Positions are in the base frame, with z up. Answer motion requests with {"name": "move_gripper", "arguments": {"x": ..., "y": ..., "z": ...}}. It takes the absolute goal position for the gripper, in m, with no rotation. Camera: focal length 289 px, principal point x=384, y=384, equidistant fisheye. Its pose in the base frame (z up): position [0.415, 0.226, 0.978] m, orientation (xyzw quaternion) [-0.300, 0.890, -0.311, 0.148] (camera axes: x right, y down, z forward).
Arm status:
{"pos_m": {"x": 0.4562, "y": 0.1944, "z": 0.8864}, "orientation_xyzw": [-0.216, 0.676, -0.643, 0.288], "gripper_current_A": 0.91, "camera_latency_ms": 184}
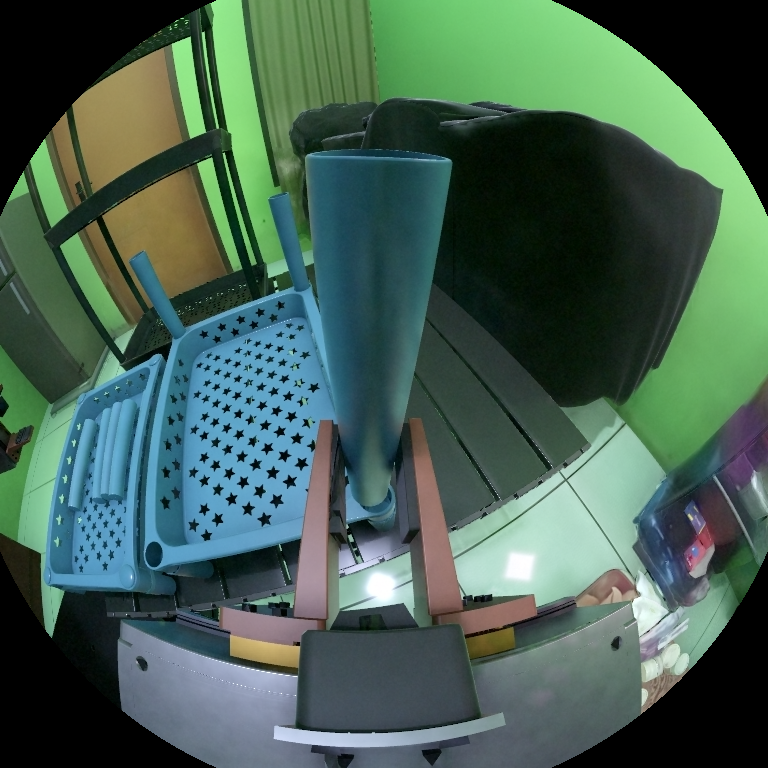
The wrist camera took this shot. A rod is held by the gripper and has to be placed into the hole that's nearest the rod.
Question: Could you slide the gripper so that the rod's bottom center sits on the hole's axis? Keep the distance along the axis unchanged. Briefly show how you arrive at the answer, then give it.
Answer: Now at {"x": 0.4562, "y": 0.1944, "z": 0.8864}
Move by {"x": 0.0040, "y": -0.0042, "z": 0.0000}
x: 0.4562 + 0.0040 = 0.4602
y: 0.1944 - 0.0042 = 0.1902
z: 0.8864 + 0.0000 = 0.8864
Final answer: {"name": "move_gripper", "arguments": {"x": 0.4602, "y": 0.1902, "z": 0.8864}}
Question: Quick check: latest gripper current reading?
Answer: 0.91 A
